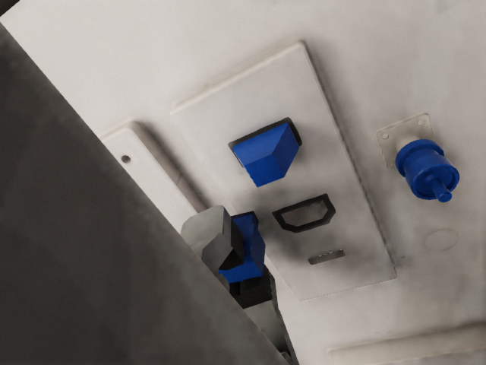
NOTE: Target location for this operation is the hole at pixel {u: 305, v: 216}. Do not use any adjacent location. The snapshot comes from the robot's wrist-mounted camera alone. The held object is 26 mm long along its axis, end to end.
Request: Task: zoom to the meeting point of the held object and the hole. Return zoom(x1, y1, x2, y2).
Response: zoom(120, 110, 360, 350)
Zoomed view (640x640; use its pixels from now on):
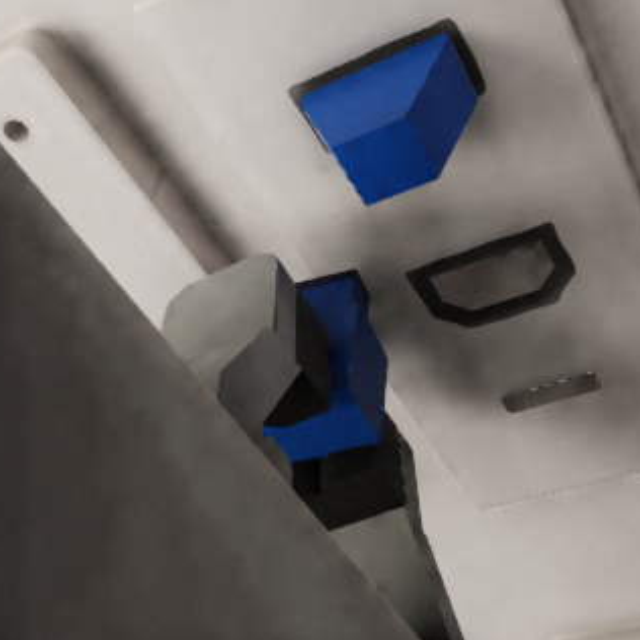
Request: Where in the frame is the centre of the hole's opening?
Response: x=494, y=282
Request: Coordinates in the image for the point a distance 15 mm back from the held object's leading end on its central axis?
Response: x=304, y=369
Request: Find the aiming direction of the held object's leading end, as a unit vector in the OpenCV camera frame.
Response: [0.12, -0.59, 0.80]
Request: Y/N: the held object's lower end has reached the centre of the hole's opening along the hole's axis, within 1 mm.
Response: yes
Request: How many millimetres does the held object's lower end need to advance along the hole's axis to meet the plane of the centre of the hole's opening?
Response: 0.9 mm
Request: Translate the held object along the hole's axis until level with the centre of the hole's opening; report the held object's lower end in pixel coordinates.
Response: x=318, y=294
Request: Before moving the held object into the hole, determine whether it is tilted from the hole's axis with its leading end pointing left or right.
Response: right
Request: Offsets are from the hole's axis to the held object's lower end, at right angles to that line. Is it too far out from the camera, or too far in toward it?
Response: Too far out from the camera, 3.4 mm.
